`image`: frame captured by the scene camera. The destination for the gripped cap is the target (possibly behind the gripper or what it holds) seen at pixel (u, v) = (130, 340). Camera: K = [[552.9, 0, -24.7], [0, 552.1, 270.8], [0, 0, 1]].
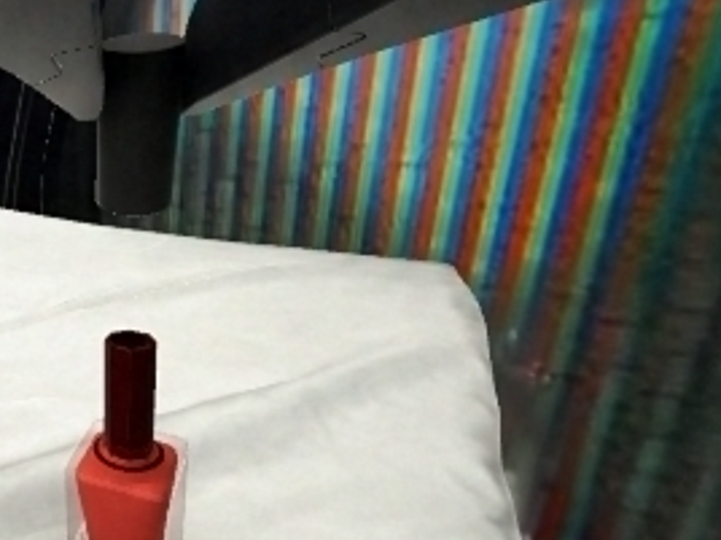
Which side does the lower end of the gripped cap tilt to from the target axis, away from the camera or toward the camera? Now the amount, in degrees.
away, 16°

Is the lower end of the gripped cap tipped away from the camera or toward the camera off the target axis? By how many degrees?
away, 16°
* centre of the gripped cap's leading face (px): (133, 199)
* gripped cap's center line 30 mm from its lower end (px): (140, 65)
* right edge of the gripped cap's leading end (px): (172, 200)
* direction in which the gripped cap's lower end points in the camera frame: [0.11, 0.83, 0.54]
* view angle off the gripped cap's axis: 63°
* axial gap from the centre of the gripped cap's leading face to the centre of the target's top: 35.1 mm
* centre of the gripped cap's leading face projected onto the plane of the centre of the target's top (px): (130, 339)
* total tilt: 16°
